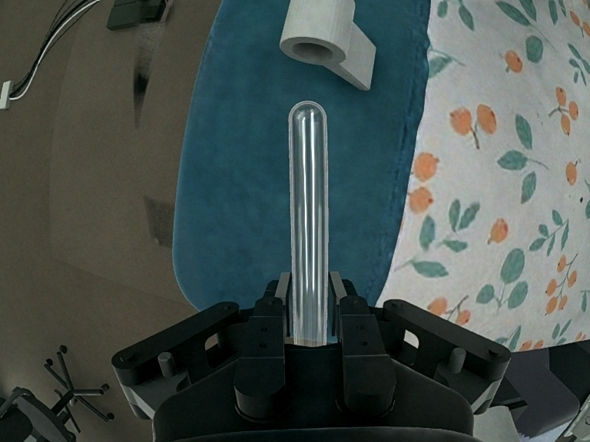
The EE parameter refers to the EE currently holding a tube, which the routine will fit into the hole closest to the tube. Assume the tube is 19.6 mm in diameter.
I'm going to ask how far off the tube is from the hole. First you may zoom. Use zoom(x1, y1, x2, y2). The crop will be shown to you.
zoom(190, 0, 460, 270)
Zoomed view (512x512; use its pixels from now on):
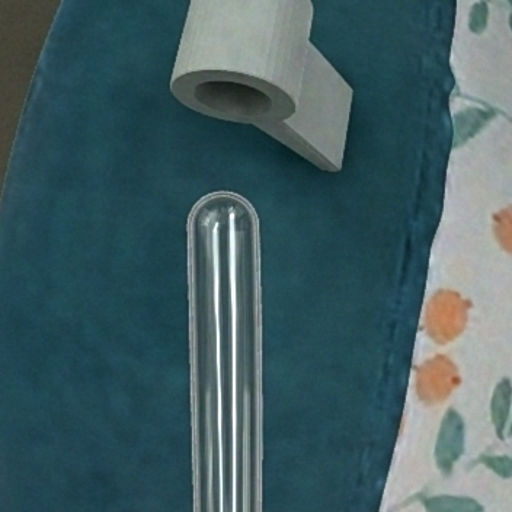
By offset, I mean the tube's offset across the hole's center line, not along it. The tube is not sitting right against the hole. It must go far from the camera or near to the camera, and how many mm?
Far from the camera, by 7.7 mm.
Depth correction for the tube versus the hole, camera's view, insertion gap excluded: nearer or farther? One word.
farther
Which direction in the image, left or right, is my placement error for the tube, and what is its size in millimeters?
Right, 2.3 mm
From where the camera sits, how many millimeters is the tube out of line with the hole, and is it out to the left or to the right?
2.3 mm, to the right
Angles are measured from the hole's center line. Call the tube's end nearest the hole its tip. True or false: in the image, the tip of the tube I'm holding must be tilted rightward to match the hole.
True
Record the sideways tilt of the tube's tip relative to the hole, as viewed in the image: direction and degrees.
Left, 12°
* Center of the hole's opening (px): (232, 99)
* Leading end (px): (222, 192)
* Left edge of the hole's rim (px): (192, 91)
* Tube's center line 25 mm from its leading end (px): (224, 280)
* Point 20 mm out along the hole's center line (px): (220, 157)
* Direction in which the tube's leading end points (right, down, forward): [-0.02, -0.99, -0.17]
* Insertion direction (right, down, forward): [0.19, -0.96, -0.19]
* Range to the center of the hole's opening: 16.5 cm
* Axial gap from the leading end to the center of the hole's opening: 0.0328 m
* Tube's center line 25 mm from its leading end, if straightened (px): (205, 278)
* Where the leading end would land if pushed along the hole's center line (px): (242, 90)
